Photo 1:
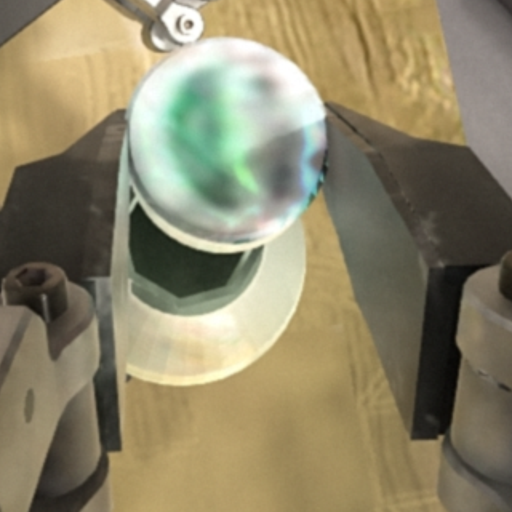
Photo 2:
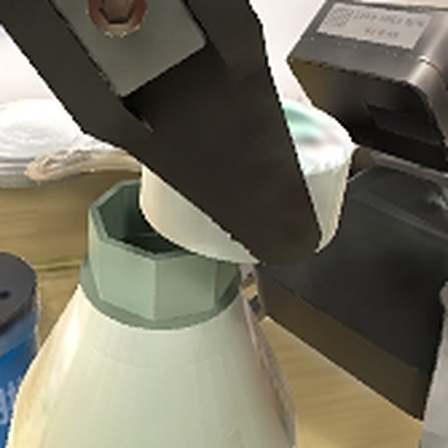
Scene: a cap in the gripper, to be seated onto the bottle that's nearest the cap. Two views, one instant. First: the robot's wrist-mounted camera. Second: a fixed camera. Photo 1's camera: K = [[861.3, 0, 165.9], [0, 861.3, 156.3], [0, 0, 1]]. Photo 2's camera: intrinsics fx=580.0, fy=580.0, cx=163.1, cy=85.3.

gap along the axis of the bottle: 4.0 mm

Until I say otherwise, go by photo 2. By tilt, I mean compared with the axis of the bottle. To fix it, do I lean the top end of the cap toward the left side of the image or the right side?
Left side

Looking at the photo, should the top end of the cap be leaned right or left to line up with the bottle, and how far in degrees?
Left, 3°
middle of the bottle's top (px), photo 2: [163, 212]
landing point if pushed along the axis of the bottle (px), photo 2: [235, 229]

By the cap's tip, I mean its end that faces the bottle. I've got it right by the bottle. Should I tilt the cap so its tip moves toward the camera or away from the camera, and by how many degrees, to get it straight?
Tip away from the camera, 2°

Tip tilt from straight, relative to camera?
2° toward the camera.
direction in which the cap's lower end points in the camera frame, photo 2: [-0.07, 0.94, 0.33]
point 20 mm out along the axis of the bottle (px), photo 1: [197, 219]

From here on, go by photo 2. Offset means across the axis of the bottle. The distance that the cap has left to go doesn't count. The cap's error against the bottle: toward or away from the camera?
Toward

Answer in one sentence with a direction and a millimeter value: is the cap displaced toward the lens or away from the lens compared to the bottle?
It is displaced 3.5 mm toward the lens.
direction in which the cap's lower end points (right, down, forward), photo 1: [0.00, 0.21, 0.98]
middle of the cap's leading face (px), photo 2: [237, 207]

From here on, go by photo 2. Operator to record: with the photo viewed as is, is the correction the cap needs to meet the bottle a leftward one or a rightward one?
Leftward

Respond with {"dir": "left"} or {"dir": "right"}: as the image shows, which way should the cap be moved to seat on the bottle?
{"dir": "left"}
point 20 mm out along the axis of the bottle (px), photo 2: [166, 100]
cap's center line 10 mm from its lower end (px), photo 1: [225, 143]
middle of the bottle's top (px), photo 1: [189, 229]
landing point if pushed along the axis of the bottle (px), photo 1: [219, 161]
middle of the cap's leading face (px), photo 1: [221, 157]

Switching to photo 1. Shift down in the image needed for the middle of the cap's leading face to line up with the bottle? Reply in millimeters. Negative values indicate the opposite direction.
11.2

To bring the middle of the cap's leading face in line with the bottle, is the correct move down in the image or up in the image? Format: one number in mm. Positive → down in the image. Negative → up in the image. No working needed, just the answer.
11.2
